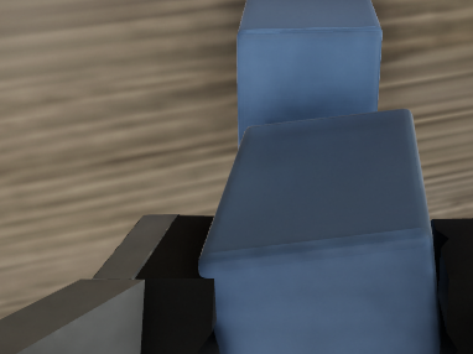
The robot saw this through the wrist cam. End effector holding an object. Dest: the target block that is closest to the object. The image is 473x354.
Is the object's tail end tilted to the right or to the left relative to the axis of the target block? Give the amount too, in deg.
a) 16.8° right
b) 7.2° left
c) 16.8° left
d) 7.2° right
b
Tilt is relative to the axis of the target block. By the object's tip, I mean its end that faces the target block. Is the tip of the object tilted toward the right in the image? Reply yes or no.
yes
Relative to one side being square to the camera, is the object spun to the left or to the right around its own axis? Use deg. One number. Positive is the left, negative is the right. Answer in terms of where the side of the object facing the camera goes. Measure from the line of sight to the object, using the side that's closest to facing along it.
11.1
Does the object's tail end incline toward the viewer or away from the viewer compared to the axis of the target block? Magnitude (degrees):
0.6° away
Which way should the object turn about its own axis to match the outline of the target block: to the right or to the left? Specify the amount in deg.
9.1° right
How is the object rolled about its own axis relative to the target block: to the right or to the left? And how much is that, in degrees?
9.1° left
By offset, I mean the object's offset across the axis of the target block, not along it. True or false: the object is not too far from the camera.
False
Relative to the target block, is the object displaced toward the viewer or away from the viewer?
Away from the viewer
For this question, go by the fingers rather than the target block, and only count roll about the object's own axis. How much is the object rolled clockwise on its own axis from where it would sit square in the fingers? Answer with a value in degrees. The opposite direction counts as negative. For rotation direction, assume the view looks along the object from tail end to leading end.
-9.4
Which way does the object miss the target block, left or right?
right
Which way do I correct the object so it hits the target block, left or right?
left
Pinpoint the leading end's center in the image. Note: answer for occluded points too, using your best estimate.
(338, 179)
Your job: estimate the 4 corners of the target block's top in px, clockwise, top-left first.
(234, 32), (383, 29), (376, 155), (237, 166)
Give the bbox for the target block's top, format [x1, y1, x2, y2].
[234, 29, 383, 166]
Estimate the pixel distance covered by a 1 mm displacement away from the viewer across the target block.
4.4
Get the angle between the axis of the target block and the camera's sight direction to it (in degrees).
32.8
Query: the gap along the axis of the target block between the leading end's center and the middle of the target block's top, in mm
13.4
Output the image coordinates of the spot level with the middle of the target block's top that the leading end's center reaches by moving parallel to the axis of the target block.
(333, 132)
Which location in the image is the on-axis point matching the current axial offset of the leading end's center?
(311, 141)
